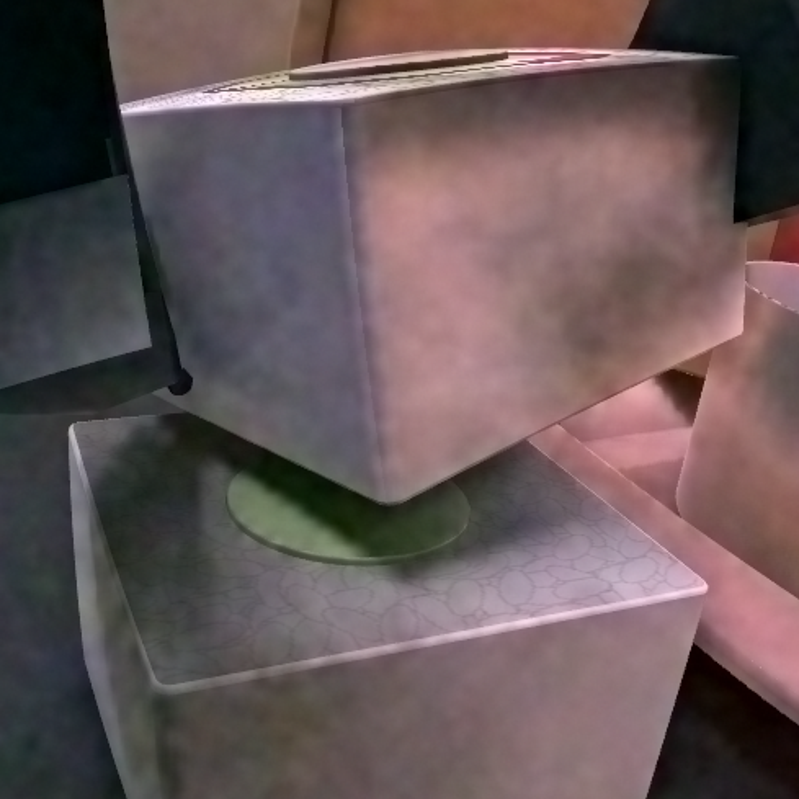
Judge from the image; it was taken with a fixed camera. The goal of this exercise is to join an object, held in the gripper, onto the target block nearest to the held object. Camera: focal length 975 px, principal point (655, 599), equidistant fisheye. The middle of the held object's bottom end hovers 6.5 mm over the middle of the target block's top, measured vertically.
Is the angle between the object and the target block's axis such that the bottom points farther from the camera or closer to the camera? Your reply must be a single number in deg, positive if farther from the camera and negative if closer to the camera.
3
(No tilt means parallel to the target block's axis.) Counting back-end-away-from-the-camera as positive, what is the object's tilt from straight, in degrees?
-3 degrees
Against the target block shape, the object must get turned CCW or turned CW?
CW
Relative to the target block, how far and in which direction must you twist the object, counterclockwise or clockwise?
Twist it 15° clockwise.
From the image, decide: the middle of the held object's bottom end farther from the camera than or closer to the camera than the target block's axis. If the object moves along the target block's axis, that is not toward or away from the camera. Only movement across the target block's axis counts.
farther
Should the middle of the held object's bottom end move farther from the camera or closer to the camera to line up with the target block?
closer
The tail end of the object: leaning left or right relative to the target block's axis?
left
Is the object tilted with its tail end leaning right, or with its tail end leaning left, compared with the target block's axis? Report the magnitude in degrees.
left, 13°
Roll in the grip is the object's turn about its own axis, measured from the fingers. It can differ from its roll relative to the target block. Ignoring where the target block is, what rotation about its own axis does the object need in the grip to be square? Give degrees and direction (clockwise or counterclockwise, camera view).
16° clockwise
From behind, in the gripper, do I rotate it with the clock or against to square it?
with
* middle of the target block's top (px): (358, 487)
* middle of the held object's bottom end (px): (421, 356)
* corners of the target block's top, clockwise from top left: (64, 414), (472, 386), (721, 580), (151, 685)
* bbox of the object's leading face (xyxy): [121, 269, 747, 521]
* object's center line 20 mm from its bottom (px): (401, 108)
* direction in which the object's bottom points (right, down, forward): [-0.01, 0.82, 0.58]
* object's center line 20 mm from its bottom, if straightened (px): (464, 109)
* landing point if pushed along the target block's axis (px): (411, 430)
